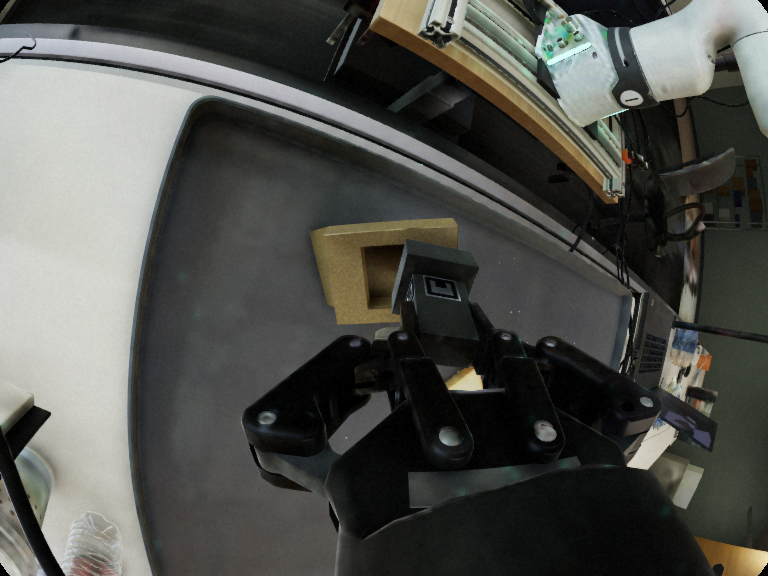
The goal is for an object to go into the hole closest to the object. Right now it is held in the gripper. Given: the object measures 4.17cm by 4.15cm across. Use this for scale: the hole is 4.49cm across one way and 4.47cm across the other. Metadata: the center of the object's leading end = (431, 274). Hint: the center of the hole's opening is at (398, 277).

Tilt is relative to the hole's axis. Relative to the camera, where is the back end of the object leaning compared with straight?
Away from the camera
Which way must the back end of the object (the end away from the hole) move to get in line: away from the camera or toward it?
Toward it
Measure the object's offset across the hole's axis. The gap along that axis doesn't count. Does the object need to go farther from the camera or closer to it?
Farther from the camera, by 3 mm.
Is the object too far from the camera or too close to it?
Too close to the camera, by 3 mm.
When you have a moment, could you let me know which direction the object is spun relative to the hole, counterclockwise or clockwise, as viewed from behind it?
Clockwise
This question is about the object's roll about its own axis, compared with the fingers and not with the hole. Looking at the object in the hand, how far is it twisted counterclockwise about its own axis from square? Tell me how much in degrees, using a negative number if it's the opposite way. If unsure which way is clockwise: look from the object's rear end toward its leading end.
-10
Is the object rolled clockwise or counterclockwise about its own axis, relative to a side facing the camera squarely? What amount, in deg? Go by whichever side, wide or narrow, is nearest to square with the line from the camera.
25° clockwise
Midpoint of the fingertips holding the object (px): (437, 316)
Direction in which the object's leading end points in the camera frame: [0.02, -0.56, 0.83]
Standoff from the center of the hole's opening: 7 mm
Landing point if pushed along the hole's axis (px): (430, 270)
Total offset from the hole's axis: 21 mm
